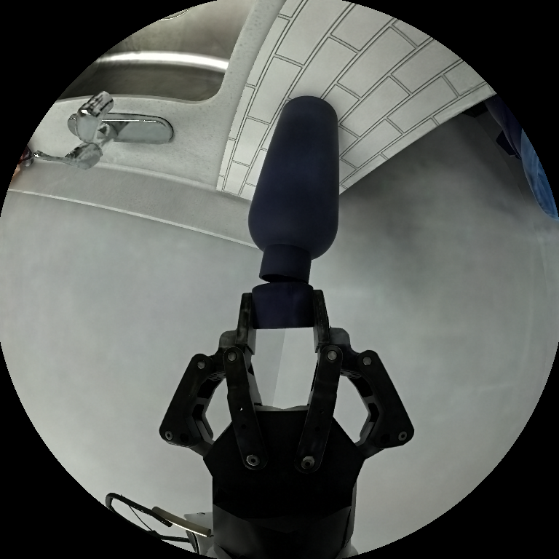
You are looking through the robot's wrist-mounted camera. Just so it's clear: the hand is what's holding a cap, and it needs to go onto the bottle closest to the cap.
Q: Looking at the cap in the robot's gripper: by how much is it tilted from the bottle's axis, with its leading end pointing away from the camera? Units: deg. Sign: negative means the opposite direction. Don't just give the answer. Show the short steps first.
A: If it were straight, the cap would be seen about 80° from end-on
It's seen about 78° from end-on
Its rear end leans 80 - 78 = 2° towards the camera, so its leading end points away from the camera
Final answer: 2
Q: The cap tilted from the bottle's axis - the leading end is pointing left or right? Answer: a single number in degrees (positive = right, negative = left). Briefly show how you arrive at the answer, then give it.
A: Leading end at (282, 288)
20 mm back along its center line: (283, 317)
If it were straight, that would be at (277, 317)
The difference has a component of 5.6 px right
At about 1.48 px/mm, that's 5.6 / 1.48 = 3.8 mm
Its rear end leans asin(3.8 / 20) = 11° that way, so its leading end points left
Final answer: -11
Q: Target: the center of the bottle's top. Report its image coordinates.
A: (283, 280)
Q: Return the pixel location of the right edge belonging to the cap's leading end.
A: (312, 288)
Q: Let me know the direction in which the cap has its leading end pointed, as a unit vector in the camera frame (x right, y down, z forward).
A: [-0.03, -0.97, 0.26]
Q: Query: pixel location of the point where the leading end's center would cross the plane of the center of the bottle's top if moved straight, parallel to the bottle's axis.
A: (284, 279)
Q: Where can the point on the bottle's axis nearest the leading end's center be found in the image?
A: (281, 290)
